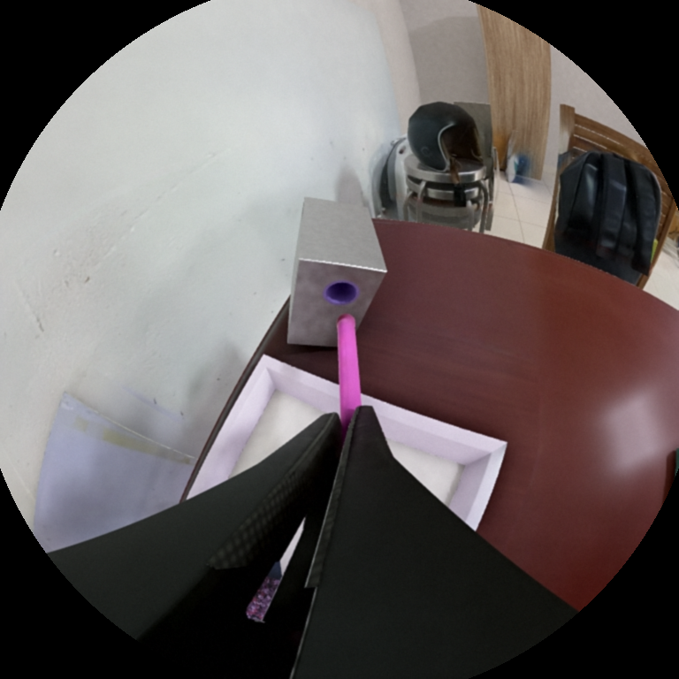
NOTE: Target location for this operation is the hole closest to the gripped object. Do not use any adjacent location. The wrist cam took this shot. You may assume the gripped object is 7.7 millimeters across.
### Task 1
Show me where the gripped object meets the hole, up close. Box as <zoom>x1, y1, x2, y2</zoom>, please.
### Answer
<zoom>280, 260, 400, 380</zoom>
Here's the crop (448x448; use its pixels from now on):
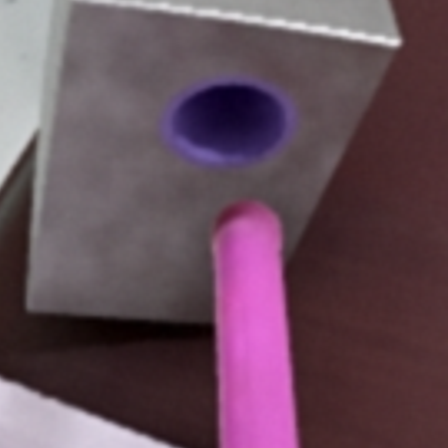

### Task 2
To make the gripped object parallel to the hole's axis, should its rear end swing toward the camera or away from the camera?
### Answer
Away

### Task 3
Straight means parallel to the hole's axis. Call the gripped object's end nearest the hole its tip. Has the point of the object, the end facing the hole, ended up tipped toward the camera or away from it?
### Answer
Away from it

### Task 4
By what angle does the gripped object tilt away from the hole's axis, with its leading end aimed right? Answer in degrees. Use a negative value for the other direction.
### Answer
1

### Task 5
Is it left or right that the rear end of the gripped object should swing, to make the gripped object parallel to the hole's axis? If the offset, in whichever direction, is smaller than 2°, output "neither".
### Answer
neither

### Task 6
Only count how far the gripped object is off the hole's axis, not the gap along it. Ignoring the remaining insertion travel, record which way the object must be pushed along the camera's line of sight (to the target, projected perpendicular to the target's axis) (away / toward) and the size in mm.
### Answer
Toward, 5.1 mm
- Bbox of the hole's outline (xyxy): [170, 83, 286, 162]
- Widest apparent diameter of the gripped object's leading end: 68 px
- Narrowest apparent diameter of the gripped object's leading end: 47 px
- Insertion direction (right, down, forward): [-0.06, -0.84, 0.53]
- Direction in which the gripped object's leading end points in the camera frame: [-0.03, -0.77, 0.64]
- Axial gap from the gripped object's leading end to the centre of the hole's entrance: 10.1 mm
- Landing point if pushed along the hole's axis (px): (238, 152)
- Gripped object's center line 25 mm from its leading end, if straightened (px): (263, 418)
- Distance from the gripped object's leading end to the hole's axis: 5.2 mm
